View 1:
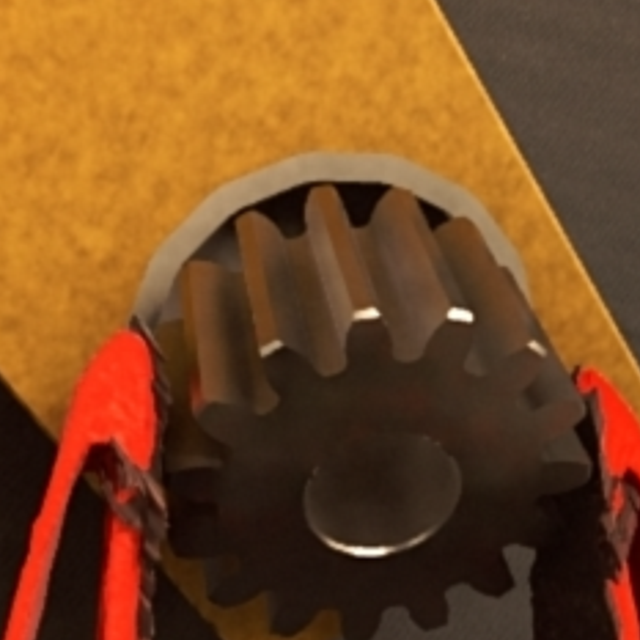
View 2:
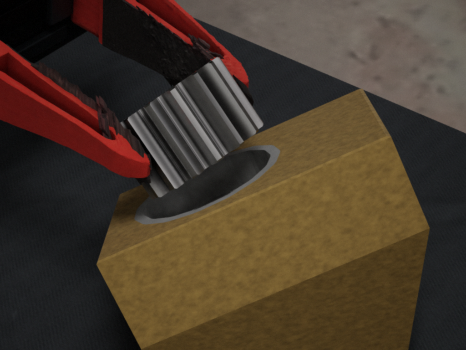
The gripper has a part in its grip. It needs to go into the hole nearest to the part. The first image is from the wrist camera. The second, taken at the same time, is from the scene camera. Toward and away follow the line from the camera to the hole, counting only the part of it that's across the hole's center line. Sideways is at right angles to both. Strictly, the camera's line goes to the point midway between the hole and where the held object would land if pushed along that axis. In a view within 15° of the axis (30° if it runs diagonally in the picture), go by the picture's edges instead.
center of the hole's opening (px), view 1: (335, 357)
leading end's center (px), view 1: (340, 348)
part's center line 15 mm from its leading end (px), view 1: (363, 428)
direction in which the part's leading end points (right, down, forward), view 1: [-0.16, -0.55, 0.82]
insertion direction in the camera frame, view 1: [-0.19, -0.35, 0.92]
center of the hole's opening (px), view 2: (206, 183)
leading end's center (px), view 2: (208, 161)
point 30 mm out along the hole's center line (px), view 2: (166, 99)
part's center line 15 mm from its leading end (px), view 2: (181, 122)
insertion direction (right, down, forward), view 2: [0.41, 0.87, 0.26]
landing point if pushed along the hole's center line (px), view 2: (216, 179)
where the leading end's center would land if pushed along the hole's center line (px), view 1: (329, 329)
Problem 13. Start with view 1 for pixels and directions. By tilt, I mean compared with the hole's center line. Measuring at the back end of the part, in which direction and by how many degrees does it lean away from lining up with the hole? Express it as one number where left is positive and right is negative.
+6.7°
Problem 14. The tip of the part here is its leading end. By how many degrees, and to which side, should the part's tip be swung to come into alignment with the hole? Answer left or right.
6.7 degrees, left
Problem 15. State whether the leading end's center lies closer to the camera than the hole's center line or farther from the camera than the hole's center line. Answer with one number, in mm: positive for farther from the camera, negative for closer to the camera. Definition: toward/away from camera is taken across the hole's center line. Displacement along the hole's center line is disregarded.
-3.7
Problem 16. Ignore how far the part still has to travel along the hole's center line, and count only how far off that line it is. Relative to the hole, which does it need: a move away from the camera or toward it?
away
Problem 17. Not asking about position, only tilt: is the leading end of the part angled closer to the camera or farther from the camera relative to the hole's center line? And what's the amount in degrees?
10.6° closer
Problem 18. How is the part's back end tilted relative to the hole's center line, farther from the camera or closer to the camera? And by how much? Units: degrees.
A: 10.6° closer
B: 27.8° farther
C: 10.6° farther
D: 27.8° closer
C
